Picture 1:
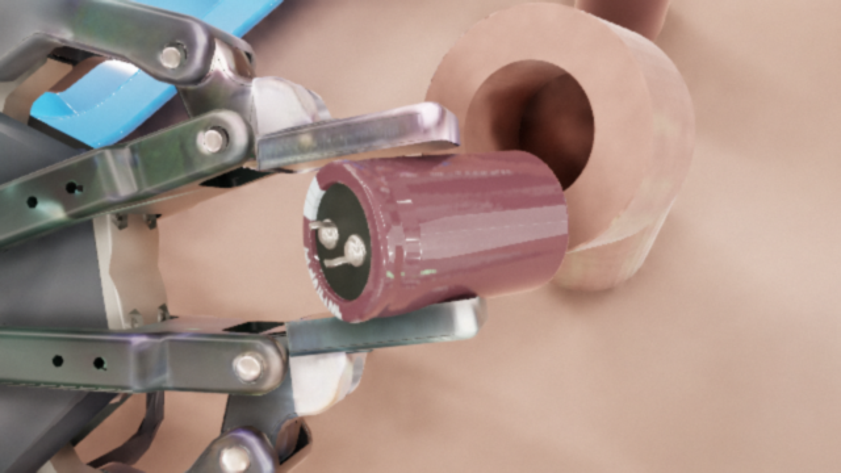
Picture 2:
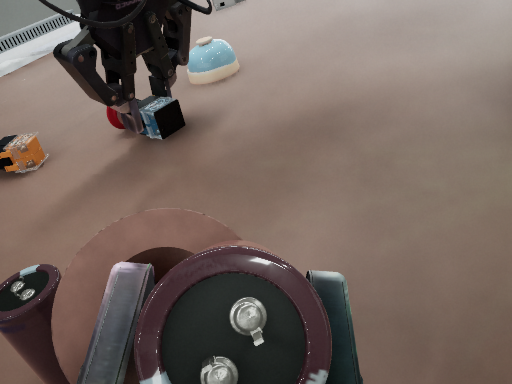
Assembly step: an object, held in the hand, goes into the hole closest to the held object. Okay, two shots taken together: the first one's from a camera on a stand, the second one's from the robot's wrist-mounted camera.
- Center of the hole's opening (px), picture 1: (526, 132)
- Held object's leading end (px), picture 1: (521, 220)
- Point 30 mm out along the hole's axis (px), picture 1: (460, 127)
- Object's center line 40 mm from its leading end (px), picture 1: (363, 239)
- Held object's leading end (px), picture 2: (236, 300)
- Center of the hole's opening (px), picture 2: (162, 303)
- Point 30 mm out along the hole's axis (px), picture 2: (146, 268)
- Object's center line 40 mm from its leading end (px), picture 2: (234, 338)
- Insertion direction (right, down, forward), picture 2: [-0.07, 0.46, 0.88]
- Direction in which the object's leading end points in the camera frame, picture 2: [-0.03, 0.08, 1.00]
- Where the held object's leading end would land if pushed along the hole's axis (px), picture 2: (235, 308)
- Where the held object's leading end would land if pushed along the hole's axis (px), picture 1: (538, 218)
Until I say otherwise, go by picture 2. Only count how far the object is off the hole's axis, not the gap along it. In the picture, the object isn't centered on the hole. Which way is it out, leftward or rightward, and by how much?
Rightward, 19.5 mm
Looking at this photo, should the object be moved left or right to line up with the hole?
It should be moved left.
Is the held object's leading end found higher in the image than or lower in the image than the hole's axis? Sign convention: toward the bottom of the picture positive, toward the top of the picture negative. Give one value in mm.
1.0
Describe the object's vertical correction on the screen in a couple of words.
Move it up
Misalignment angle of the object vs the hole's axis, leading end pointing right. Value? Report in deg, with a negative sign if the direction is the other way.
2
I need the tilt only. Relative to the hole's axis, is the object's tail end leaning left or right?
Left
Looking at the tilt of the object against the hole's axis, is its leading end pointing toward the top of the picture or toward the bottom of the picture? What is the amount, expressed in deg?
Up, 23°
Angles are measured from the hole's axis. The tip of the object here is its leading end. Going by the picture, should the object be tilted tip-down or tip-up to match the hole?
tip-down
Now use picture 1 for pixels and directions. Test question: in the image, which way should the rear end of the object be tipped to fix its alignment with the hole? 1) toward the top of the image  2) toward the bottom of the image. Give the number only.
1
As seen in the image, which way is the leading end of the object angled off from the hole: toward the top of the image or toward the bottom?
top
